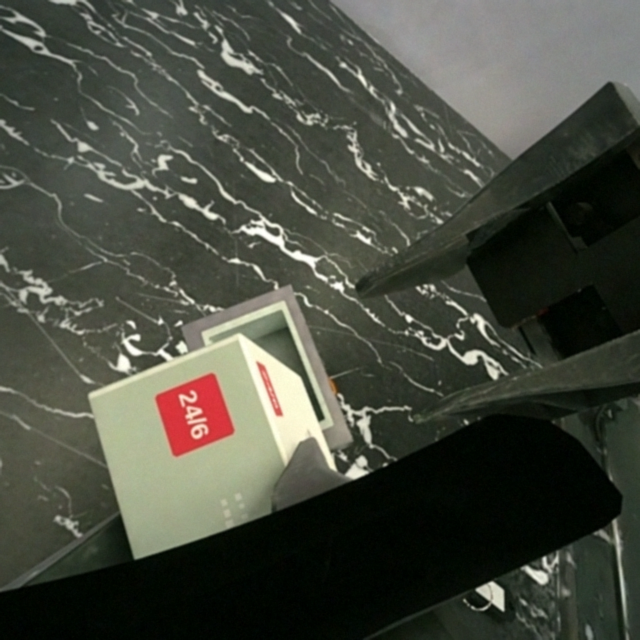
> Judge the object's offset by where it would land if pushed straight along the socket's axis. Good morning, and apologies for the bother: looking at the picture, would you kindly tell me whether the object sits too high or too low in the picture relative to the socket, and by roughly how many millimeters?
Too low, by 31.3 mm

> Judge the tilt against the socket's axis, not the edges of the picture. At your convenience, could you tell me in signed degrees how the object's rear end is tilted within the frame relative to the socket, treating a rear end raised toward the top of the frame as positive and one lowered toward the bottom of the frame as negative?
-6°

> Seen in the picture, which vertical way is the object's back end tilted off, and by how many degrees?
Down, 6°

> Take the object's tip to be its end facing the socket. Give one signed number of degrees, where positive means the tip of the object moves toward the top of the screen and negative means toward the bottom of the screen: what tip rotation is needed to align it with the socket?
-6

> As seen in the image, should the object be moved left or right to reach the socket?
Left
